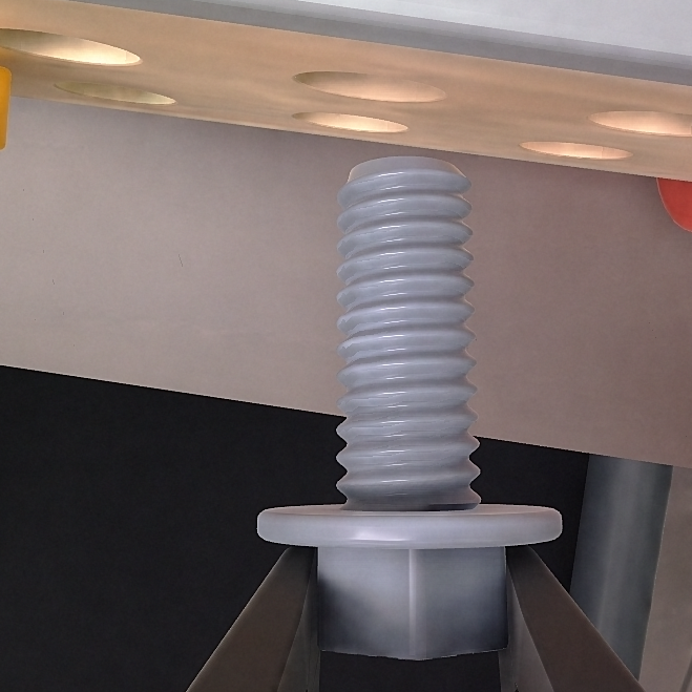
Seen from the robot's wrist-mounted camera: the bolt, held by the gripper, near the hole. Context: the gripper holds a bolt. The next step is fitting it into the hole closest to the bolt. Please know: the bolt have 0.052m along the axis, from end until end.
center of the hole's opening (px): (369, 87)
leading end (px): (407, 172)
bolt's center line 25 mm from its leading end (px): (410, 384)
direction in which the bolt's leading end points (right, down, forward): [-0.01, -0.98, 0.21]
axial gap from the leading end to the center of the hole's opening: 9.0 mm
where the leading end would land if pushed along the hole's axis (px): (416, 97)
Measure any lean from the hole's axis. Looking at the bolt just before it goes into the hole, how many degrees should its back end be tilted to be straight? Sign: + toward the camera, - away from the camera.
-13.1°
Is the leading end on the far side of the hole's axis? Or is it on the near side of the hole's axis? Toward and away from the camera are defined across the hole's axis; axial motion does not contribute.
far side
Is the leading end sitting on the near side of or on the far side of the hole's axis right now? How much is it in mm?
far side, 3.2 mm
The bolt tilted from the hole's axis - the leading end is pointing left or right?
left
